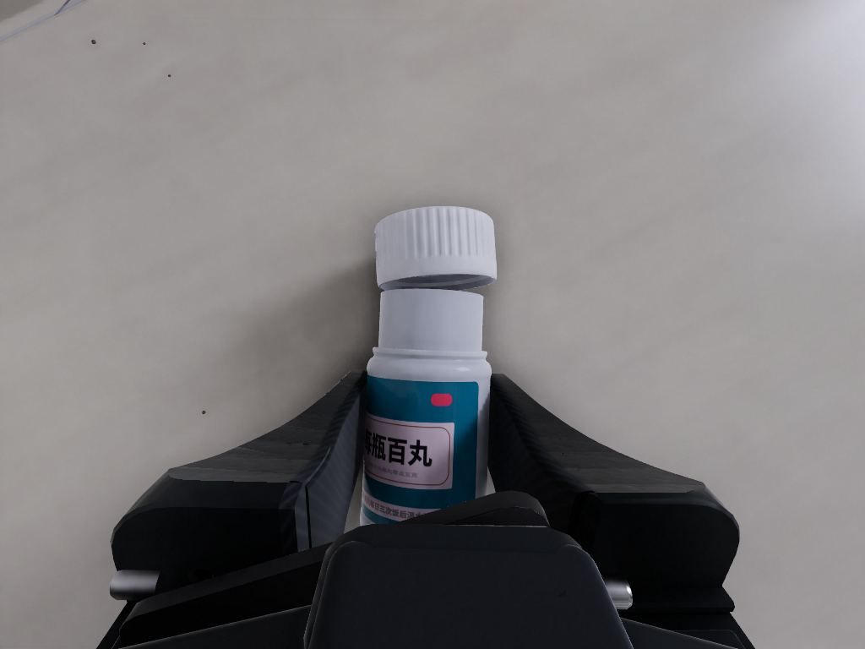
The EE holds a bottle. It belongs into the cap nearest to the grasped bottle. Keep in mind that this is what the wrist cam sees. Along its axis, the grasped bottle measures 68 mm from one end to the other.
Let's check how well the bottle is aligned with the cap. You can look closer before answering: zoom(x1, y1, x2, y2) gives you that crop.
zoom(290, 250, 610, 570)
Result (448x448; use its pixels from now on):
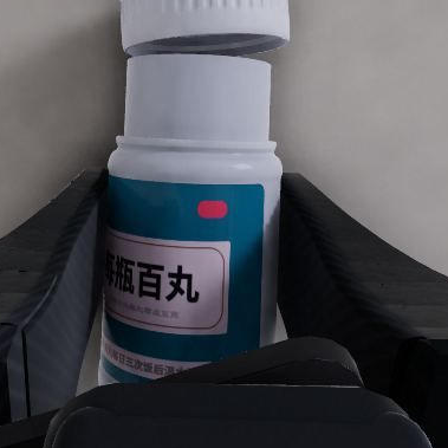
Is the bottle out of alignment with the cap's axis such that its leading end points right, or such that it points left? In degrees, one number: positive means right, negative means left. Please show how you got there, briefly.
Leading end at [199, 63]
50 mm back along its center line: [190, 301]
If it were straight, that would be at [212, 301]
The difference has a component of 22.5 px left
At about 4.78 px/mm, that's 22.5 / 4.78 = 4.7 mm
Its tail end leans asin(4.7 / 50) = 5° that way, so its leading end points right
Final answer: 5
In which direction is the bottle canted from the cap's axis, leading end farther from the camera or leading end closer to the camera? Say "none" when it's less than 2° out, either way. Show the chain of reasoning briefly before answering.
If it were straight, the bottle would be seen about 83° from end-on
It's seen about 83° from end-on
Its tail end leans 83 - 83 = 0°
Final answer: none
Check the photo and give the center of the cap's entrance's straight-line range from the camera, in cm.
11.8 cm
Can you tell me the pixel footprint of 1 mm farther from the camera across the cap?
0.7
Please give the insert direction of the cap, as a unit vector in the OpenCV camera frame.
[-0.06, -1.00, 0.05]
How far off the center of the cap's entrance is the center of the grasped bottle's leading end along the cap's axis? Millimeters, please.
3.3 mm
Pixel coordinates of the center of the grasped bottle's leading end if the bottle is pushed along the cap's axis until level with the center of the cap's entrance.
[198, 48]
